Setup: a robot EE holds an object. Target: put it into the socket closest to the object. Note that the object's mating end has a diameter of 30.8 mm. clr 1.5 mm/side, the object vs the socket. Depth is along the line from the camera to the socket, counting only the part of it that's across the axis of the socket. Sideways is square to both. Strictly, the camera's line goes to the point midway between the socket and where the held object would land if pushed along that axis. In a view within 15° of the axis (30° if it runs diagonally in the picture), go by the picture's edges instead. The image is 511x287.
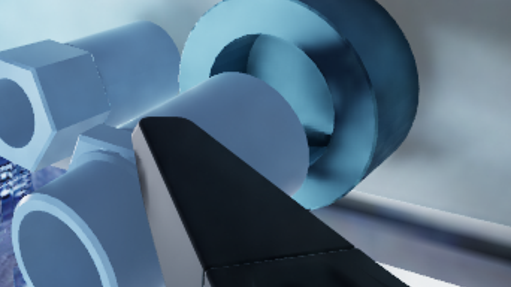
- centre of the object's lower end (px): (247, 137)
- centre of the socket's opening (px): (266, 104)
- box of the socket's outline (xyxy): [208, 34, 334, 172]
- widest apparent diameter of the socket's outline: 147 px
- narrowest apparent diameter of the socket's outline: 117 px
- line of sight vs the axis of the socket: 36.4 degrees
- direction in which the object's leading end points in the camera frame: [0.65, -0.27, 0.70]
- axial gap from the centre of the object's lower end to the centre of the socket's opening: 12.0 mm
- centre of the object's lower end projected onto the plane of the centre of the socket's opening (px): (275, 120)
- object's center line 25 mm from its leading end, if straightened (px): (178, 179)
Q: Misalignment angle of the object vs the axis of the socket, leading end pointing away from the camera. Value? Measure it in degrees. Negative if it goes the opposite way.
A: -3.0
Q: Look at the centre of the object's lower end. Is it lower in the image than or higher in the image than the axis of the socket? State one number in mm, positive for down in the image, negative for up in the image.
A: 4.3
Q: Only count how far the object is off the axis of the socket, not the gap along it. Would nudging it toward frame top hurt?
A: No
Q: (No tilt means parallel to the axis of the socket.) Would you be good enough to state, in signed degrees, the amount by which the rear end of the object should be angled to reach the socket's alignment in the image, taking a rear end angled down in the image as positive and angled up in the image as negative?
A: -2.6°
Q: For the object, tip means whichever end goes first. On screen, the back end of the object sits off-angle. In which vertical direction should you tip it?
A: Up
